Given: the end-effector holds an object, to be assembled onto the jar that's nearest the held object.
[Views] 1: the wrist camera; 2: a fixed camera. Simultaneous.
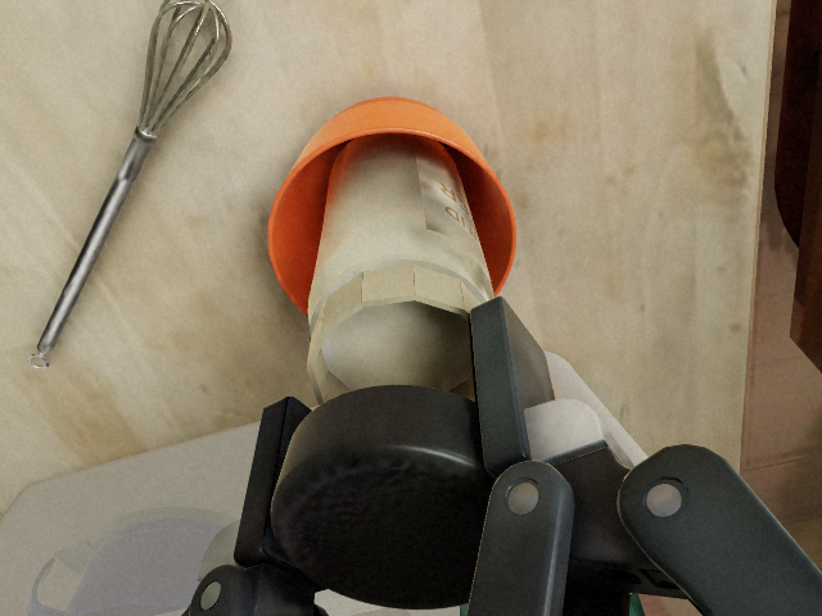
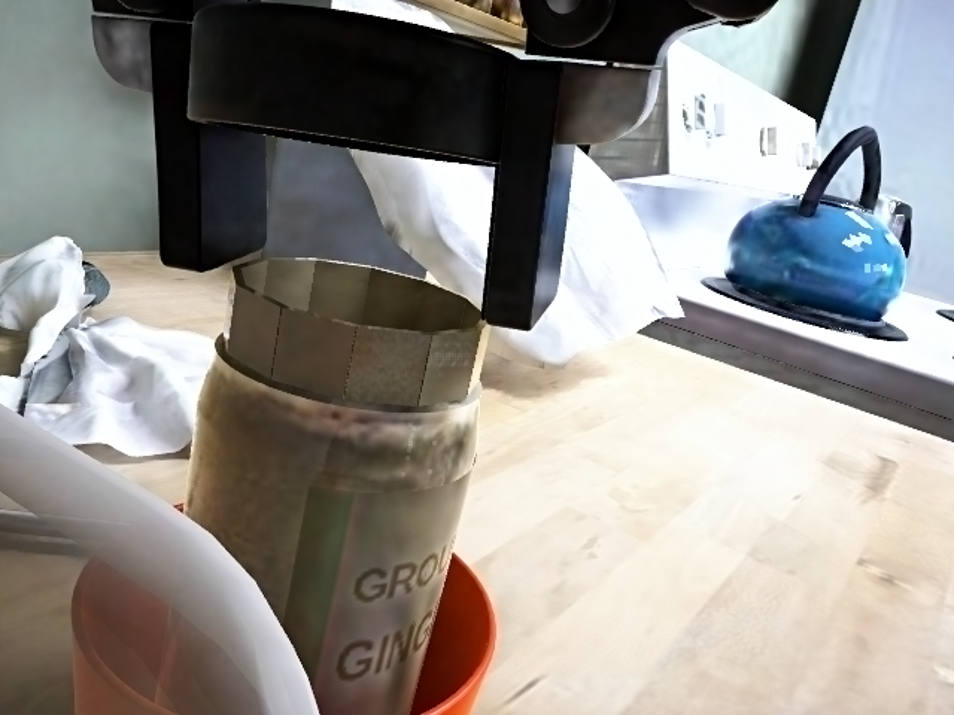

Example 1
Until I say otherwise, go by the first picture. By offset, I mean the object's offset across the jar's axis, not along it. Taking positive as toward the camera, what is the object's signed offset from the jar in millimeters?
-6.2 mm

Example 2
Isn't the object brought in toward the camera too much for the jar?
No

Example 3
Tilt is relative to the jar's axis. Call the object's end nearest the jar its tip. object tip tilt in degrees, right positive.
6

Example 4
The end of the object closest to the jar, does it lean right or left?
It leans right.
